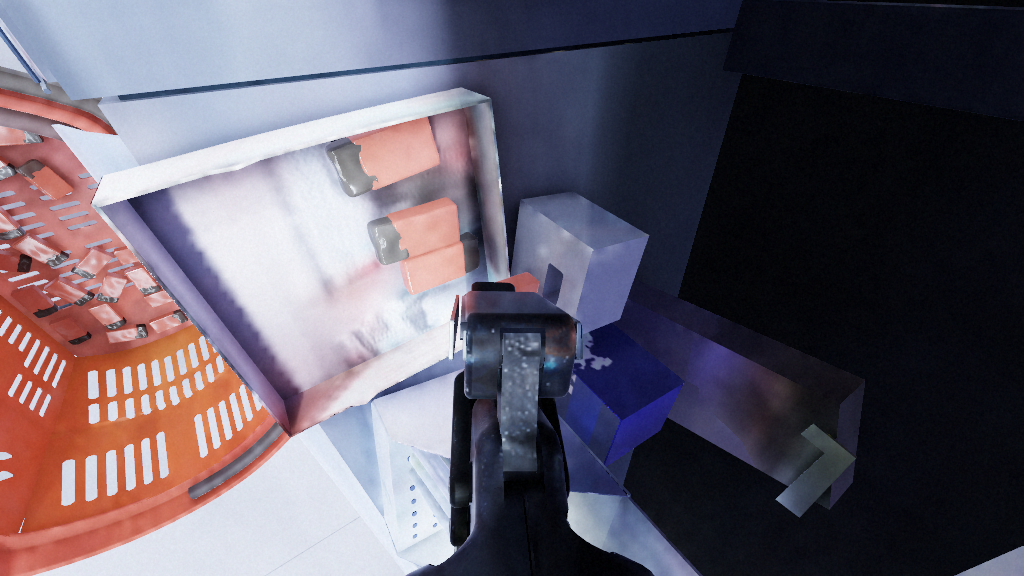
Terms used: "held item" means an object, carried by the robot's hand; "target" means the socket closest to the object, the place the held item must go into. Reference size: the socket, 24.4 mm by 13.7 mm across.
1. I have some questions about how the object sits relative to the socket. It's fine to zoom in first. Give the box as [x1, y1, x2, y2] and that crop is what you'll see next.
[500, 240, 600, 340]
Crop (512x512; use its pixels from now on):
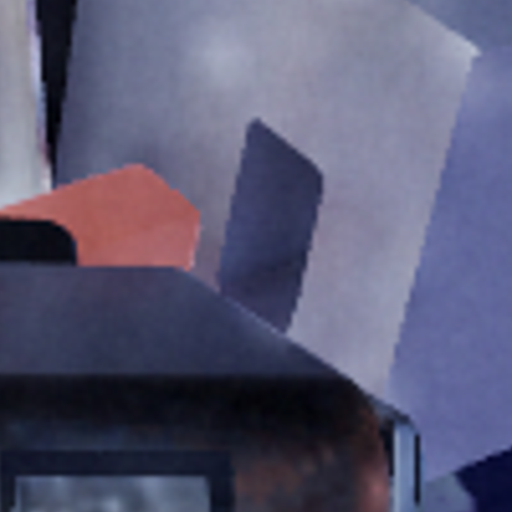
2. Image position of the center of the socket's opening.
(267, 233)
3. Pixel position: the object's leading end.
(161, 265)
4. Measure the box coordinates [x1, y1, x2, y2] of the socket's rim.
[214, 110, 327, 353]
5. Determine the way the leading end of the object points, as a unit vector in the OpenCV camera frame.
[0.79, -0.27, 0.54]
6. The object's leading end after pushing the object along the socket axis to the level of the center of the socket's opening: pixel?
(249, 238)
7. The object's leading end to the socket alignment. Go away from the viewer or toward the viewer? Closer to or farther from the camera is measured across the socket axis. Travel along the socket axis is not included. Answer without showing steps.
toward
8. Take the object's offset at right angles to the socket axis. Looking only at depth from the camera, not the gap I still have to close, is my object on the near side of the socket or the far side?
It's on the far side.
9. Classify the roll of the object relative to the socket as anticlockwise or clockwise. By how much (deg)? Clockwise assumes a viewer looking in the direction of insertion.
0.5 degrees clockwise
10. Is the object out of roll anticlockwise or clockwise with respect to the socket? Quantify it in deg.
0.5 degrees clockwise
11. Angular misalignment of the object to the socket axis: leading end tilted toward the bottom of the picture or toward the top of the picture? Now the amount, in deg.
2.6 degrees up
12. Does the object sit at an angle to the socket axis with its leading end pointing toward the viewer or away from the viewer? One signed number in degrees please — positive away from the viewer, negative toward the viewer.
2.8
